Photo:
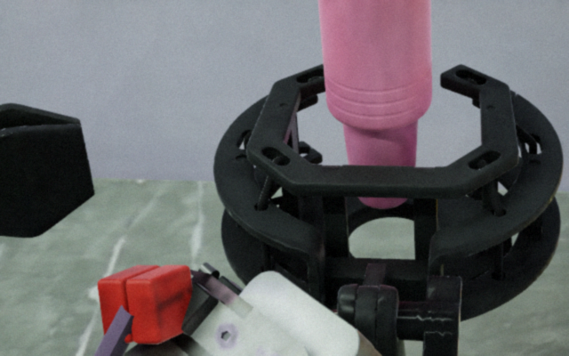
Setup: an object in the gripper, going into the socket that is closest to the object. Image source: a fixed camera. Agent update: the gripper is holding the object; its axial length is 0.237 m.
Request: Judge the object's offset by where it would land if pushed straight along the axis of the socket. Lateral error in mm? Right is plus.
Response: -1.5 mm
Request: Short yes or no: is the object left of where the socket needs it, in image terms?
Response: Yes
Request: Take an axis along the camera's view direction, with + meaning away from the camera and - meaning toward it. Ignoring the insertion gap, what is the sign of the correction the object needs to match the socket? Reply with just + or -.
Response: -
